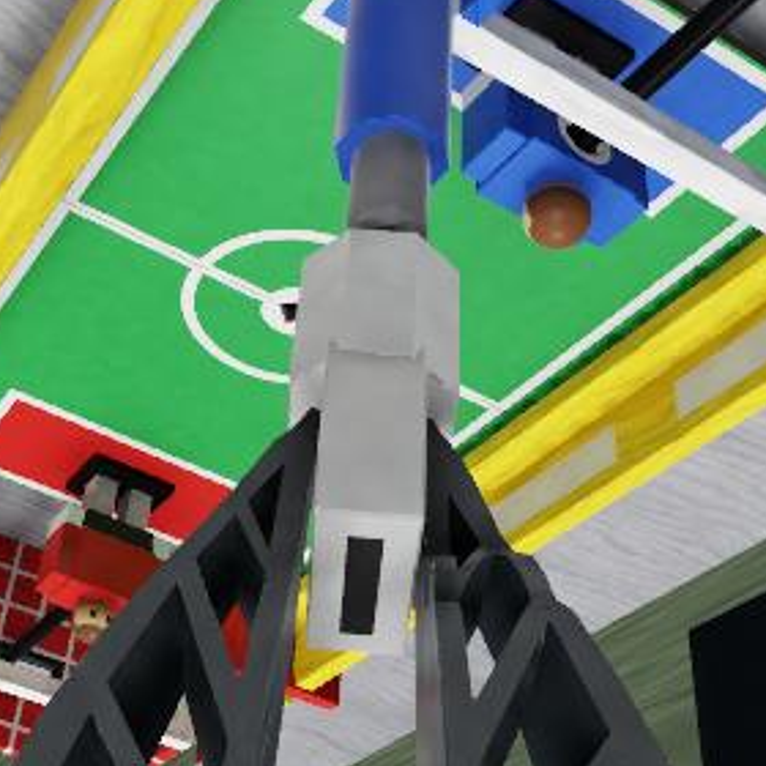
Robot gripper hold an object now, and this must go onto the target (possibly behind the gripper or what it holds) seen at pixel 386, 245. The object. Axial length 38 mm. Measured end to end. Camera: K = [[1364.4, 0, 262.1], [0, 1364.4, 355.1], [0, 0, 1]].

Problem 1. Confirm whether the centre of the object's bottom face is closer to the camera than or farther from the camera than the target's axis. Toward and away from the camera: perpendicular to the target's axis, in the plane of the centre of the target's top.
farther
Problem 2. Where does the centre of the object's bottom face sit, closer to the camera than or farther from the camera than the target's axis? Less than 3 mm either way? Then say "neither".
farther
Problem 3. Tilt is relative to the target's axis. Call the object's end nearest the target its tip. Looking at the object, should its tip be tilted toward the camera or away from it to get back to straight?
toward
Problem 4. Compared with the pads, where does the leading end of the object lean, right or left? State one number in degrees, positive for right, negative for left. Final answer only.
0.2
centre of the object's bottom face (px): (378, 288)
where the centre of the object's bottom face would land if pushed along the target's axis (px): (379, 271)
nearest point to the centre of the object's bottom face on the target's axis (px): (385, 262)
